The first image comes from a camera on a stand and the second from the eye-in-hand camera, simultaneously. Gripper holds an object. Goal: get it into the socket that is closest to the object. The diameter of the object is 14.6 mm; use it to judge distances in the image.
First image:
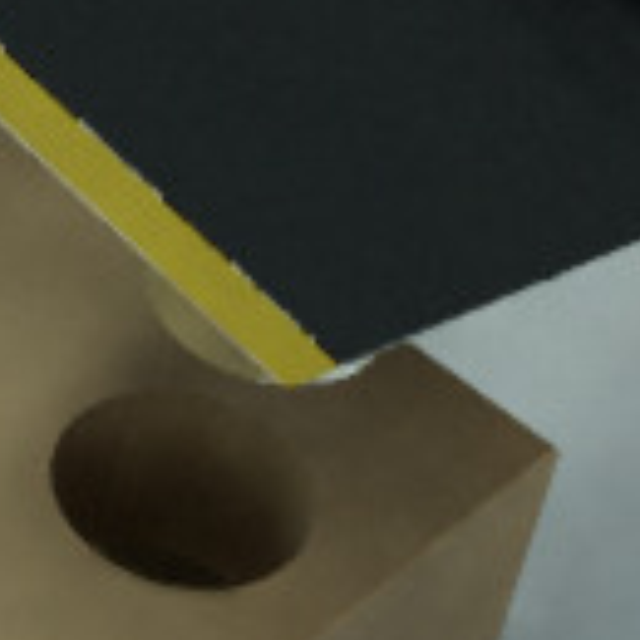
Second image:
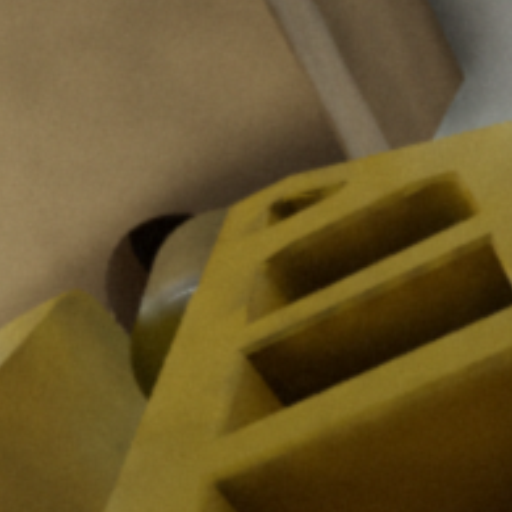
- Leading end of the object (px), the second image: [236, 283]
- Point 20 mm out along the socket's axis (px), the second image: [154, 407]
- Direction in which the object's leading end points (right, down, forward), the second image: [0.11, -0.33, 0.94]

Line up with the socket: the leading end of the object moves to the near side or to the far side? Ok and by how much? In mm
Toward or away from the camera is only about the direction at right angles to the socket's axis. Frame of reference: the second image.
6.3 mm to the far side

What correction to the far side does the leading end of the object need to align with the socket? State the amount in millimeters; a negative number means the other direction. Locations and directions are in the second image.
+6.3
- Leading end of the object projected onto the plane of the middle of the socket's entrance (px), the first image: [236, 406]
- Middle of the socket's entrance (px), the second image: [184, 287]
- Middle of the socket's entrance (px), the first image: [183, 489]

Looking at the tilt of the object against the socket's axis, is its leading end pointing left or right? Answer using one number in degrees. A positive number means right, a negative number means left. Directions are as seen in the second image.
0
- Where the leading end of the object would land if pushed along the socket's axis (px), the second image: [244, 238]
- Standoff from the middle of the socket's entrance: 9.0 mm
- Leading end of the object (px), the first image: [268, 298]
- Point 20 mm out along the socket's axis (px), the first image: [254, 245]

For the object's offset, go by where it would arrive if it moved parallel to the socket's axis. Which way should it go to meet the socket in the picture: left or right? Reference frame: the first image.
Left

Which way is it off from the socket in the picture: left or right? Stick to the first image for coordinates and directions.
Right
